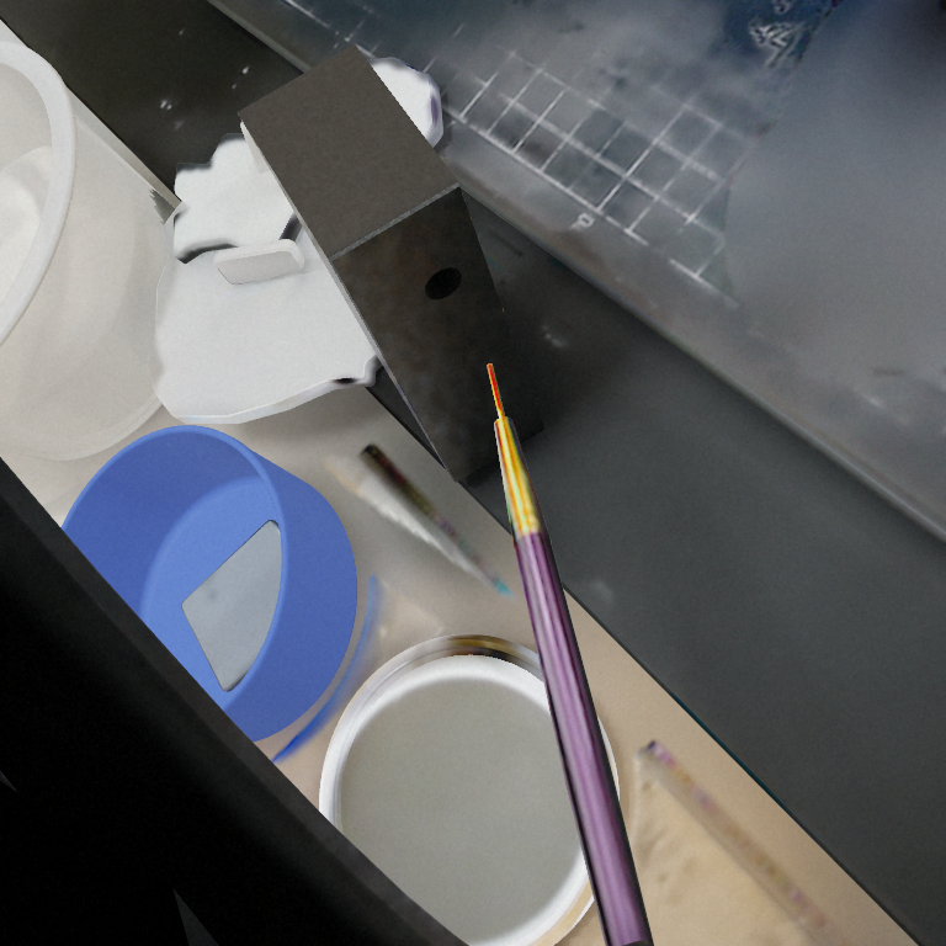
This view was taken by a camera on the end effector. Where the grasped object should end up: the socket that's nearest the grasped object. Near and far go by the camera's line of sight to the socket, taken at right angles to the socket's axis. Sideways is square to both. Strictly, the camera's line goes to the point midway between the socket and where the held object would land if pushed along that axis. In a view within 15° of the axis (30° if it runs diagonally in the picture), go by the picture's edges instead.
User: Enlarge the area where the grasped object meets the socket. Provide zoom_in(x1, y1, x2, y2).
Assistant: zoom_in(340, 190, 650, 500)
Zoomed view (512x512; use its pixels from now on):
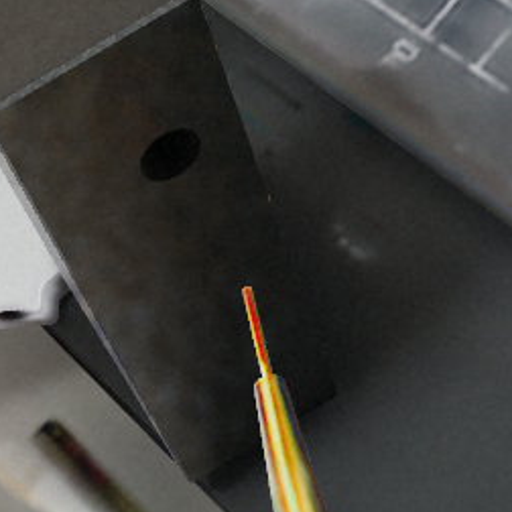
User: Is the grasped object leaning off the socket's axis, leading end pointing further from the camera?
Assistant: Yes
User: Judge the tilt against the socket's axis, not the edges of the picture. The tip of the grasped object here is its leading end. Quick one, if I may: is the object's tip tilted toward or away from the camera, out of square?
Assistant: Away
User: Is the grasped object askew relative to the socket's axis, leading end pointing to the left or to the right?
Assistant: Right
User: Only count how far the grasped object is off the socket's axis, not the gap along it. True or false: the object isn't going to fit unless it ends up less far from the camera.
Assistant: True
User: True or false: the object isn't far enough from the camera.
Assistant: False
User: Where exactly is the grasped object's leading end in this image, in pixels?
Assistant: (246, 289)
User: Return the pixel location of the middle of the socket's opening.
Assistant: (170, 155)
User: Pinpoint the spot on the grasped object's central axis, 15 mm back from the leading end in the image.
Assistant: (273, 398)
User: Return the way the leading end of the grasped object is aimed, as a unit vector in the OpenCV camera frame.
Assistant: [-0.16, -0.77, 0.61]
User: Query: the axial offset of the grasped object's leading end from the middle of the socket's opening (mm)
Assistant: 14 mm
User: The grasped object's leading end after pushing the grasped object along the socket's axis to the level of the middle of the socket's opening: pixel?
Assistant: (186, 200)
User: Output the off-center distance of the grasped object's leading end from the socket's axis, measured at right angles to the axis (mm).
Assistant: 8 mm
